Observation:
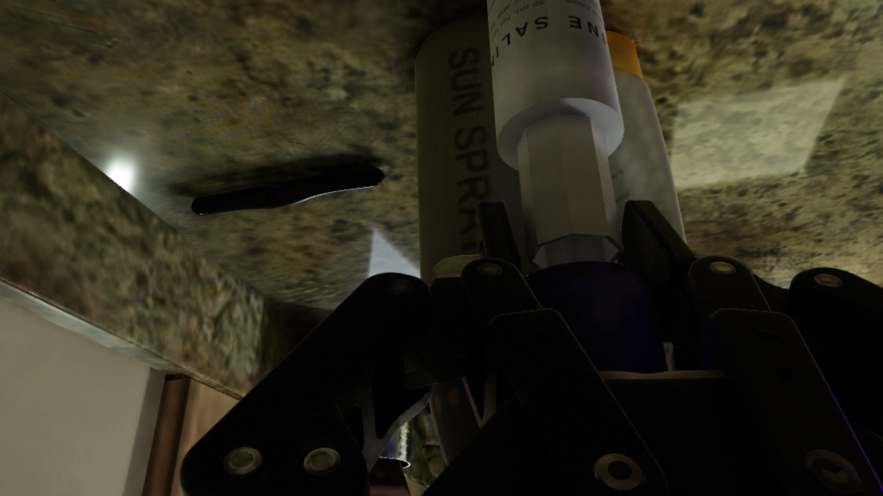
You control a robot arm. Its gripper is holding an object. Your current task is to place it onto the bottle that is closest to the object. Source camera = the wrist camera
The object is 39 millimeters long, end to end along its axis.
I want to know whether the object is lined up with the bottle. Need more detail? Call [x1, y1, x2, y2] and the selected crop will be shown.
[480, 160, 710, 390]
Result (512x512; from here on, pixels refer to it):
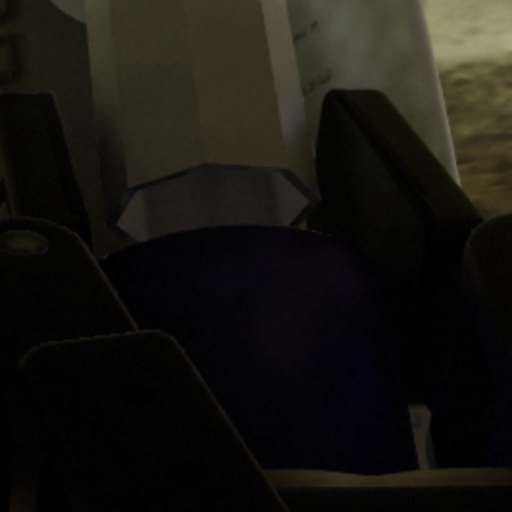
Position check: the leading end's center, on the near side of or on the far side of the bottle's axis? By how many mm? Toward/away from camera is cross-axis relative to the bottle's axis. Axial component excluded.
Far side, 2 mm
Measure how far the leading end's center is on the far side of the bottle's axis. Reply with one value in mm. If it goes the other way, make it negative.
2
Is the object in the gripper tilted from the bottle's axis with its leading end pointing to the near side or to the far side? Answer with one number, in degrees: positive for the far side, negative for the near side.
5
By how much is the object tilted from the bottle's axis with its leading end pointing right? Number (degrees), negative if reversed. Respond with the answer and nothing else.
0
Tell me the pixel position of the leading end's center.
(217, 303)
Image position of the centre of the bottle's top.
(210, 213)
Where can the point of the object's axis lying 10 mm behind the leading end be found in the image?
(228, 386)
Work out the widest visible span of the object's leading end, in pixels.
328 px
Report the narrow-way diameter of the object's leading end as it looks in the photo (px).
146 px
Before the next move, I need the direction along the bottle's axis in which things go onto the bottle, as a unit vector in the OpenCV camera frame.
[-0.02, -0.88, 0.47]
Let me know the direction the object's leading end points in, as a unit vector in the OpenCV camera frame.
[0.00, -0.84, 0.54]
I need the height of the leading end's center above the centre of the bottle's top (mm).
10 mm
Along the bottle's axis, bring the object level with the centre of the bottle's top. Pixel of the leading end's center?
(206, 221)
